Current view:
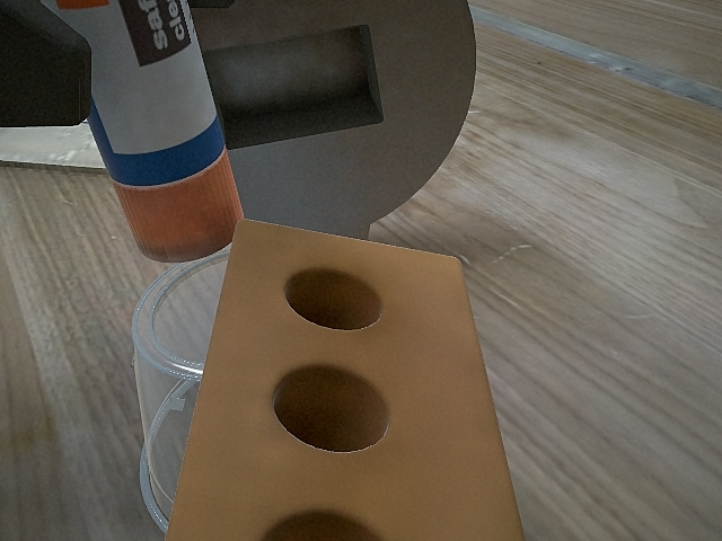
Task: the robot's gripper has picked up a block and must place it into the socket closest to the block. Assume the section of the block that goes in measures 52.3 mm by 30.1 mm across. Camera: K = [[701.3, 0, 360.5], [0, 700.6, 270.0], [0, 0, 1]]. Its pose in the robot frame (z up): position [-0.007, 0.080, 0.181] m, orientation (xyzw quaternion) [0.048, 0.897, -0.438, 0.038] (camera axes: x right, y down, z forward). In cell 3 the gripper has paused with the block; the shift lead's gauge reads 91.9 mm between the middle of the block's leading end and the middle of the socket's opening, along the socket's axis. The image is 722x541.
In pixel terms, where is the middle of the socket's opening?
[295, 89]
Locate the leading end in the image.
[342, 289]
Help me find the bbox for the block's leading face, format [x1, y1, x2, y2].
[223, 215, 469, 353]
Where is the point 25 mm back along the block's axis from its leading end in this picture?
[341, 365]
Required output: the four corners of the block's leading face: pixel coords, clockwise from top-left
[238, 215], [469, 257], [431, 353], [223, 319]
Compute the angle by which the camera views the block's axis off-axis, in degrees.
38
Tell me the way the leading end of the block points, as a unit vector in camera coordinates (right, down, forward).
[-0.01, -0.60, 0.80]
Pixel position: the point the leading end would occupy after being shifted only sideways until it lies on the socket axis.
[342, 249]
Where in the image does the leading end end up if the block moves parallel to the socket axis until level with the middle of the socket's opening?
[296, 121]
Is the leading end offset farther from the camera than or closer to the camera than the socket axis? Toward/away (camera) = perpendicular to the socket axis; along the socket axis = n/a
farther
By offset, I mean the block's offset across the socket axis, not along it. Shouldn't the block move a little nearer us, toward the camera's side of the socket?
Yes
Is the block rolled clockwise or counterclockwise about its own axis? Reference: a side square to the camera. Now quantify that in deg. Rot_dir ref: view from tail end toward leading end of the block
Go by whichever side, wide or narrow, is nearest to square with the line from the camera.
11 degrees clockwise
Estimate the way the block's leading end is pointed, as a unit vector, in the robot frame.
[-0.04, -1.00, -0.02]
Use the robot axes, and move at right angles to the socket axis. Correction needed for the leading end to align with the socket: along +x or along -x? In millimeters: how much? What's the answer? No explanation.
1.5 mm -x
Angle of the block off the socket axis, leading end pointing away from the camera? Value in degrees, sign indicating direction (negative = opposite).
2
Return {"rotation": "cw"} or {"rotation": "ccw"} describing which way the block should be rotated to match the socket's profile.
{"rotation": "ccw"}
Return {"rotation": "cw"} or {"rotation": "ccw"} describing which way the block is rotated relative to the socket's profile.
{"rotation": "cw"}
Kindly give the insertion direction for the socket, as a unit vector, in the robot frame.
[0.14, -0.99, 0.00]
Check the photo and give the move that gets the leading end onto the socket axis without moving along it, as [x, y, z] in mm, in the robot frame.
[-1.5, -0.2, 11.2]
